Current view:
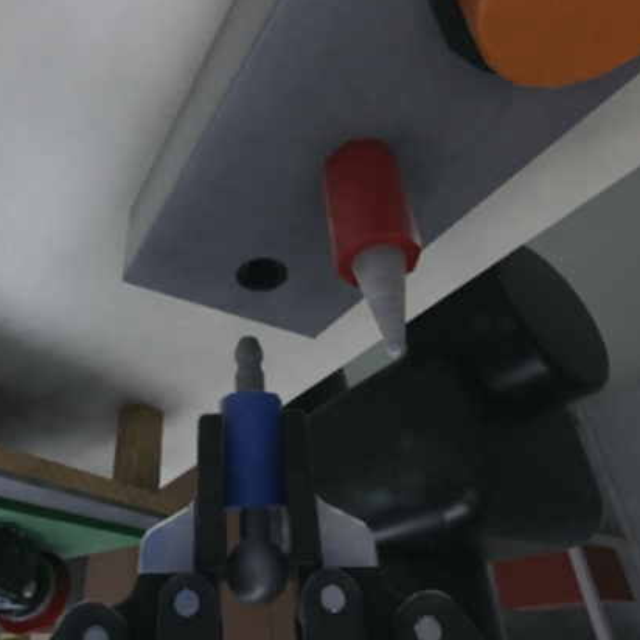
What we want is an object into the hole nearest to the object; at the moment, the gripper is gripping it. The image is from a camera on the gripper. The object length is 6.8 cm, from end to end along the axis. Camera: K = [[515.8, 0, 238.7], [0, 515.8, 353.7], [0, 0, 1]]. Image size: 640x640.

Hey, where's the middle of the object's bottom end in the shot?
(248, 339)
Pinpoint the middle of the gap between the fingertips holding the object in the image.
(251, 425)
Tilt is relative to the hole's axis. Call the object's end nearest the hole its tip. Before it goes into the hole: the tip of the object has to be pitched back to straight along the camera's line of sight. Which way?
Away from the lens
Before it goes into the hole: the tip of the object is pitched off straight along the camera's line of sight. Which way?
Toward the lens
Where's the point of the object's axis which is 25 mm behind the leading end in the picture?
(251, 425)
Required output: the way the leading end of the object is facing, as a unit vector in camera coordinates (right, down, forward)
[-0.03, -0.92, 0.39]
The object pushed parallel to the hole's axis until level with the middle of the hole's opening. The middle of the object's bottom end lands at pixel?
(246, 288)
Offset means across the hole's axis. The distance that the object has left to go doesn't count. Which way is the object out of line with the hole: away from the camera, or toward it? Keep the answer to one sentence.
It is out of line away from the camera.
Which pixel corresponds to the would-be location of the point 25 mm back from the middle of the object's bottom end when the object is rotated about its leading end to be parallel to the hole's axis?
(251, 421)
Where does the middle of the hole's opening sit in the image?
(261, 275)
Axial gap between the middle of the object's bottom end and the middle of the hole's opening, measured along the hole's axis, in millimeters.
18.0 mm
